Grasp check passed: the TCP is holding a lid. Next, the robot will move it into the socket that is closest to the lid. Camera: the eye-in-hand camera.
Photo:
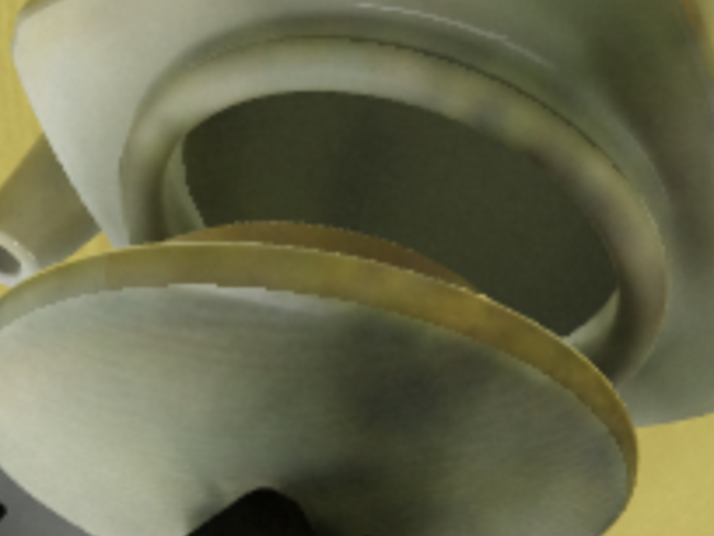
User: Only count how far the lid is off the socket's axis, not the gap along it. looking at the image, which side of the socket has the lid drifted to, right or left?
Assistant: left
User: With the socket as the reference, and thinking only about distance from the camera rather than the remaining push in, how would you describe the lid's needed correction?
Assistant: Closer to the camera
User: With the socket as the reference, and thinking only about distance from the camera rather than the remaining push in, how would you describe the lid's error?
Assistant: Further from the camera than the target
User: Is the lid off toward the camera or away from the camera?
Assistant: away from the camera
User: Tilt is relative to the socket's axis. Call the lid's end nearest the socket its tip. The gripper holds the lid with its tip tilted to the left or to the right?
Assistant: The tip is tilted to the left.
